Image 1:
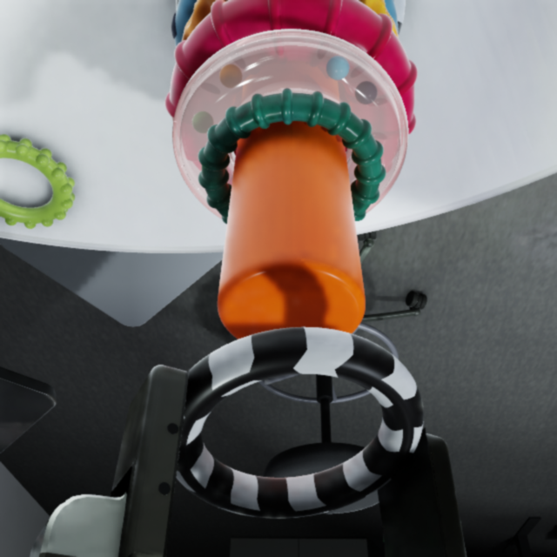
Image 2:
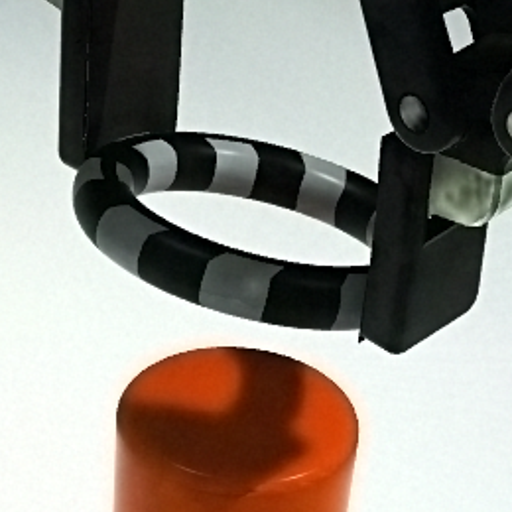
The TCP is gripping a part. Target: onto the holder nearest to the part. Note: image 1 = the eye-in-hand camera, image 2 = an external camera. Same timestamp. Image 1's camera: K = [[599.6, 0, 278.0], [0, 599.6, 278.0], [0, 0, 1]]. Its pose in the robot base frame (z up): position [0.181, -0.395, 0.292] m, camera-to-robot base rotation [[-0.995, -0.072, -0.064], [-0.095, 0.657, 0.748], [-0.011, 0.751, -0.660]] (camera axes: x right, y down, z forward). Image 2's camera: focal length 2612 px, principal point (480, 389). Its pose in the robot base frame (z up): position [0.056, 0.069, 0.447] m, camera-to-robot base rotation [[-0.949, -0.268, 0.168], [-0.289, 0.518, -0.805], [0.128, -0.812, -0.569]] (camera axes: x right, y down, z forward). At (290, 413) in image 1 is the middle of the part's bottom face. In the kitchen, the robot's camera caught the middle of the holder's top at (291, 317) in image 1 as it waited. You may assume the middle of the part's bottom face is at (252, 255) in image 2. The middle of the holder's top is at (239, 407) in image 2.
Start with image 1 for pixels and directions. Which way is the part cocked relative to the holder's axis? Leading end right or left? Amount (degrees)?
6 degrees left
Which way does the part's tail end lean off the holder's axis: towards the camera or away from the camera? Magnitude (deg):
12 degrees towards
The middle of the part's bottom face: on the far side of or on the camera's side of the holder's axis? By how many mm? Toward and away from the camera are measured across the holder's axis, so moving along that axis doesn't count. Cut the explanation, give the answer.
1 mm to the camera's side
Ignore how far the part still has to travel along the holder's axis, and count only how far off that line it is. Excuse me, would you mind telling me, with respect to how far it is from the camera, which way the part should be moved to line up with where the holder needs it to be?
Farther from the camera
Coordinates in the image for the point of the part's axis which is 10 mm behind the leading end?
(295, 448)
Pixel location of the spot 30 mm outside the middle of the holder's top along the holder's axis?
(291, 417)
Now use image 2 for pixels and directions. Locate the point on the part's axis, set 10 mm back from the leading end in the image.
(267, 199)
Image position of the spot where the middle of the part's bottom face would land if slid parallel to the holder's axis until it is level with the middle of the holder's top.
(238, 404)
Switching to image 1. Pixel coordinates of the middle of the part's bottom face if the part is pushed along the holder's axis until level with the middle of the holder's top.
(289, 315)
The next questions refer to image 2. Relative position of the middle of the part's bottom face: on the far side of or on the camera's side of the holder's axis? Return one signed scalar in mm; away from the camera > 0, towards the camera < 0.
1
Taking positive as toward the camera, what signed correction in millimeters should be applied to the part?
+1 mm
